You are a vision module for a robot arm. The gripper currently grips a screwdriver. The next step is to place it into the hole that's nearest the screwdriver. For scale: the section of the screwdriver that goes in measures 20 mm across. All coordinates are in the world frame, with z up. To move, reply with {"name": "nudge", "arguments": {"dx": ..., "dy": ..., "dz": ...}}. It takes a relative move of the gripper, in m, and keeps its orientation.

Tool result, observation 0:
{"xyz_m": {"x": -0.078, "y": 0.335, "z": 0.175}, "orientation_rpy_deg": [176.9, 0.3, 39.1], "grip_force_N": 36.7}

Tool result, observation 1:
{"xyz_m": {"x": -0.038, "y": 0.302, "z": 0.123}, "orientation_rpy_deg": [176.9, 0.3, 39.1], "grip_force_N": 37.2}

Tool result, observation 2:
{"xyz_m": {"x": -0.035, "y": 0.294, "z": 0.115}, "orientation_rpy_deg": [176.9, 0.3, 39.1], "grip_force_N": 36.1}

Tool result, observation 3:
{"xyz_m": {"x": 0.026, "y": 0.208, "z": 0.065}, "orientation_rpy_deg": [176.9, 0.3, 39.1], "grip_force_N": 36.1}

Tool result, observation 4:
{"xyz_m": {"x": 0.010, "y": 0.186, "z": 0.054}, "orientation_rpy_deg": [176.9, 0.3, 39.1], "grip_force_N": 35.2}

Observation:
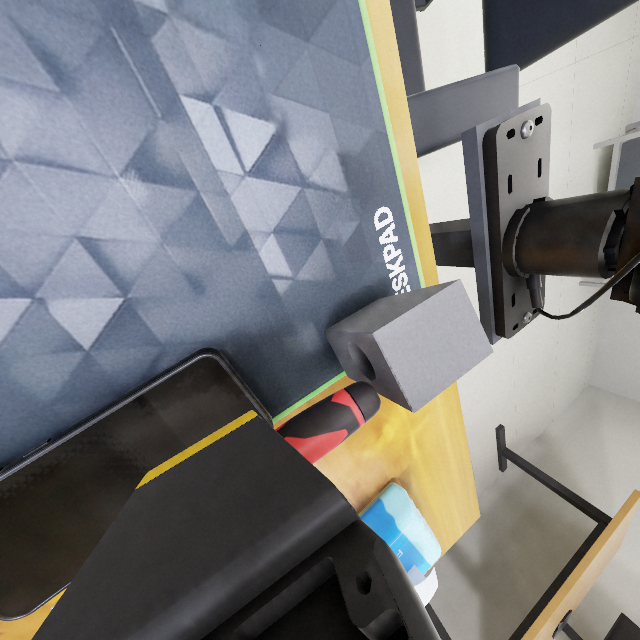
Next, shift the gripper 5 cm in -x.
{"name": "nudge", "arguments": {"dx": -0.050, "dy": 0.000, "dz": 0.000}}
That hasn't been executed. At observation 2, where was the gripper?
{"x": -0.035, "y": 0.294, "z": 0.115}
